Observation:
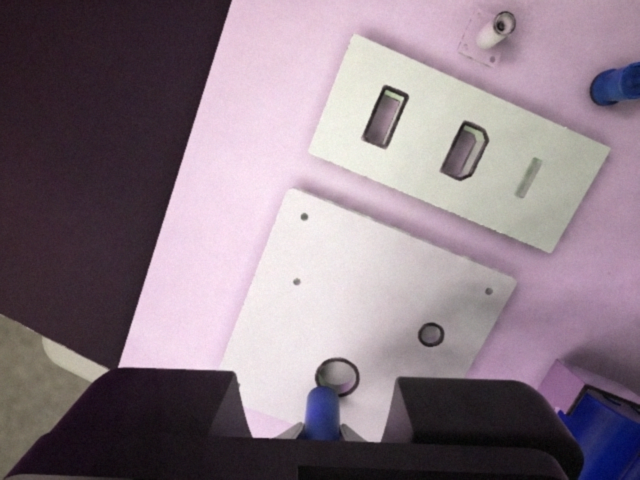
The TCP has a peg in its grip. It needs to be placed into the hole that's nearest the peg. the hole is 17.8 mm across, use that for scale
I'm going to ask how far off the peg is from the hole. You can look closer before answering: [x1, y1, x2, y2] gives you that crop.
[250, 330, 380, 460]
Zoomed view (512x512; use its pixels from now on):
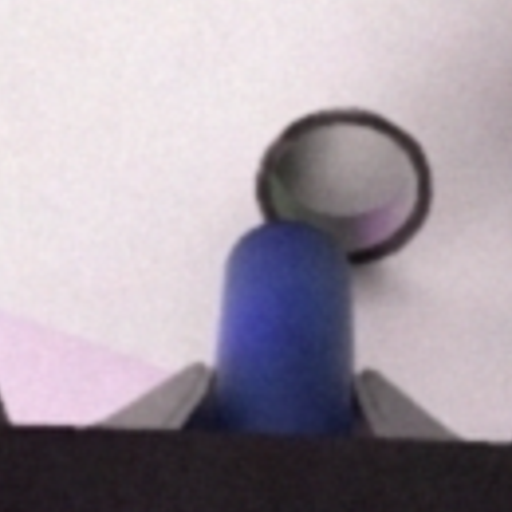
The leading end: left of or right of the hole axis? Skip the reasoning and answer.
left
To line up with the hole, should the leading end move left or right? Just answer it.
right
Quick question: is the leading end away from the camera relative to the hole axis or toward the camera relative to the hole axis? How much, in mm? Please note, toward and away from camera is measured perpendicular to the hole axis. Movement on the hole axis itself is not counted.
away, 10.7 mm
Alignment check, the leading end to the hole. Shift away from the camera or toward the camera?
toward
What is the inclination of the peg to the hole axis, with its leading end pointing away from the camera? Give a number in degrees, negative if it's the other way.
+3.5
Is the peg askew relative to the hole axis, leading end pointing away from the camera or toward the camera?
away
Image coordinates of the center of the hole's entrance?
[343, 190]
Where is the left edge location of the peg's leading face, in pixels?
[223, 277]
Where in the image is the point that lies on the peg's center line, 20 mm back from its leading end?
[283, 388]
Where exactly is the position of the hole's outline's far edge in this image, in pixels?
[345, 255]
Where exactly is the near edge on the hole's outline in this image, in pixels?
[342, 123]
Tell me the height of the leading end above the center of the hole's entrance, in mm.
1.7 mm
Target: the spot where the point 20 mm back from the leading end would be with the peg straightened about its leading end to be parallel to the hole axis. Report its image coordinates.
[287, 398]
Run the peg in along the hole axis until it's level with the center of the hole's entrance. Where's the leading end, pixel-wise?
[288, 267]
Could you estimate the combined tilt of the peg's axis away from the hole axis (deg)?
3.7°
